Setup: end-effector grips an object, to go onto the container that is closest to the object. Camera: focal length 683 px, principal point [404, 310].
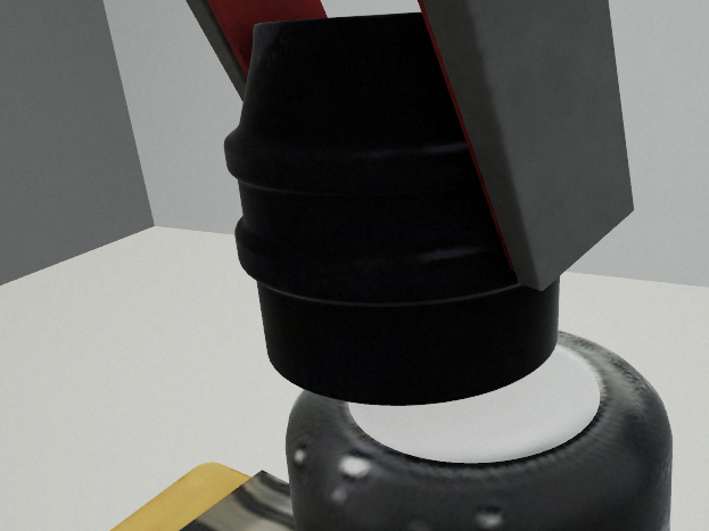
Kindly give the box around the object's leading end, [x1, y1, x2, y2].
[267, 282, 556, 407]
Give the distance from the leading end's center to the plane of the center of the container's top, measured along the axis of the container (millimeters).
9 mm
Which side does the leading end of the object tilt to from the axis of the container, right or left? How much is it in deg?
left, 1°
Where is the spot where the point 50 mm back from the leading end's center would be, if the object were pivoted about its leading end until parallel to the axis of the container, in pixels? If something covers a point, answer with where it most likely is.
[393, 82]
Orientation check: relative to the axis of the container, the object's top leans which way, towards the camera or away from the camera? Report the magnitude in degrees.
away, 1°
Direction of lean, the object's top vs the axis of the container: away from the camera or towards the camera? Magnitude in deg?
away, 1°
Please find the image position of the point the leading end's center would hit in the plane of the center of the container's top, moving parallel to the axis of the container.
[414, 372]
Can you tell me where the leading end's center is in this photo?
[411, 333]
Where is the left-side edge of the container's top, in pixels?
[309, 393]
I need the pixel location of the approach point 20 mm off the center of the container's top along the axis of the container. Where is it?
[466, 295]
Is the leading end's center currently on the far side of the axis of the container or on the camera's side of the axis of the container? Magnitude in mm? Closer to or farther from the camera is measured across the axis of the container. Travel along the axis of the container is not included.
far side, 7 mm
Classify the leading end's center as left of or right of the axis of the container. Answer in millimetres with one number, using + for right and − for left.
-11
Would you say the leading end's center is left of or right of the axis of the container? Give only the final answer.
left
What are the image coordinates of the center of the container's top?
[469, 385]
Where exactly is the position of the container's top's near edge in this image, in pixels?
[483, 490]
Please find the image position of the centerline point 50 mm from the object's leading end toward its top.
[397, 81]
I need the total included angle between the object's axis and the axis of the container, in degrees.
1°
